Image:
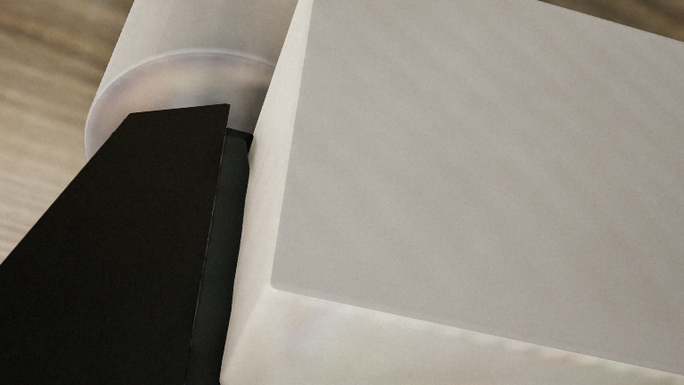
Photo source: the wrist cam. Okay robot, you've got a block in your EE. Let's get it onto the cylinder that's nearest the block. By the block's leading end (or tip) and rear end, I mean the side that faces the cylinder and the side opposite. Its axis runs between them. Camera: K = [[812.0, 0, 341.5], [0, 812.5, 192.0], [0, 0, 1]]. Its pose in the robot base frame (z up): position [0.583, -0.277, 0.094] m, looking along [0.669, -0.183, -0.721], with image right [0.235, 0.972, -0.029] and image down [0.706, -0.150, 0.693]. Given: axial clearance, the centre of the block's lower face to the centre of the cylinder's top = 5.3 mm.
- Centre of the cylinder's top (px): (221, 166)
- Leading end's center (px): (379, 215)
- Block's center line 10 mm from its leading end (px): (373, 301)
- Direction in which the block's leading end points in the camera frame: [0.08, -0.79, 0.60]
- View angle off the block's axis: 54°
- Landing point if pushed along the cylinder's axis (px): (379, 180)
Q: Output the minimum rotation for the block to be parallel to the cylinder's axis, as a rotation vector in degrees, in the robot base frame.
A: [-5, -8, 0]
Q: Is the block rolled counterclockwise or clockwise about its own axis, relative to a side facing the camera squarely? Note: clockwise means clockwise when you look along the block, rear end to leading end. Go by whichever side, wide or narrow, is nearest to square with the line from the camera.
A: Clockwise
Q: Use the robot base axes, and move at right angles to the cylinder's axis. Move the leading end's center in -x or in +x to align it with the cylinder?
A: -x
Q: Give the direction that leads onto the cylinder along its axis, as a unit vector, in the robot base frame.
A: [0.00, 0.00, -1.00]
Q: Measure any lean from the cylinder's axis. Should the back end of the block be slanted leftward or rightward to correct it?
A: It should be slanted rightward.
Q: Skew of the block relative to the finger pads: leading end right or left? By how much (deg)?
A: Left, 1°
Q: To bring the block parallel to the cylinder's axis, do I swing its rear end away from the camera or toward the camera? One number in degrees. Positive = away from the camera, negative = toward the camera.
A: -9
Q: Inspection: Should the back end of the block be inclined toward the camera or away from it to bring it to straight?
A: The back end should be inclined 9° toward the camera.
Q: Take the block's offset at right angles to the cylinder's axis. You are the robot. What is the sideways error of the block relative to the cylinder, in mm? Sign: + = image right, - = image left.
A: +16.8 mm
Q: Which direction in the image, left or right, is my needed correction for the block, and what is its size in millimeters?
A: Left, 16.8 mm
